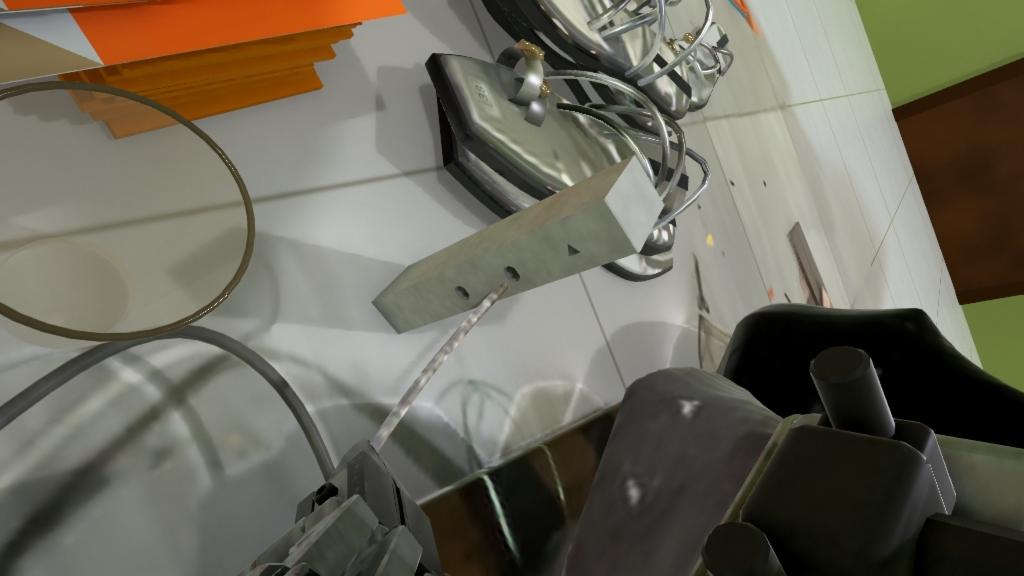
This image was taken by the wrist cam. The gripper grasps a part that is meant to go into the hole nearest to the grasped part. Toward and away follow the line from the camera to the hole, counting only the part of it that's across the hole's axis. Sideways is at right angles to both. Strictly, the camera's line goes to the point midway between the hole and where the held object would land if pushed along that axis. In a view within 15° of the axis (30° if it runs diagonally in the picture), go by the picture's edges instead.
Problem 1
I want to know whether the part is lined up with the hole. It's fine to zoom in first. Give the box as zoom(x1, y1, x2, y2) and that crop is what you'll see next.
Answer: zoom(440, 240, 540, 340)
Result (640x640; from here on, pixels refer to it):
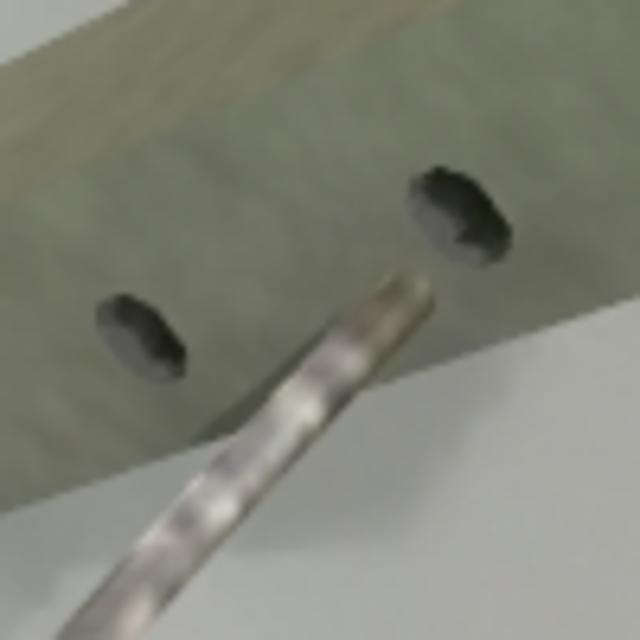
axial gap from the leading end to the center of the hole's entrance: 5 mm
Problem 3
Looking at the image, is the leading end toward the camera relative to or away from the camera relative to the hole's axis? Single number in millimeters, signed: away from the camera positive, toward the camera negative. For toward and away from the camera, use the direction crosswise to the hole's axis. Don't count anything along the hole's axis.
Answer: 3
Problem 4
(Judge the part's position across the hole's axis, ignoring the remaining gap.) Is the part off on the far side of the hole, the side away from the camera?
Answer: Yes
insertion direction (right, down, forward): [0.45, -0.59, 0.67]
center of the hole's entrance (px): (458, 218)
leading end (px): (412, 290)
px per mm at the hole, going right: 15.5
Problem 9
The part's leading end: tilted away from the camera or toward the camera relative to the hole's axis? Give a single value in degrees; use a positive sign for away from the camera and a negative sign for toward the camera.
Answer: -0.7
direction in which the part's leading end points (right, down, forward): [0.45, -0.60, 0.66]
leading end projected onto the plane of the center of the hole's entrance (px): (447, 244)
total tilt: 0.7°
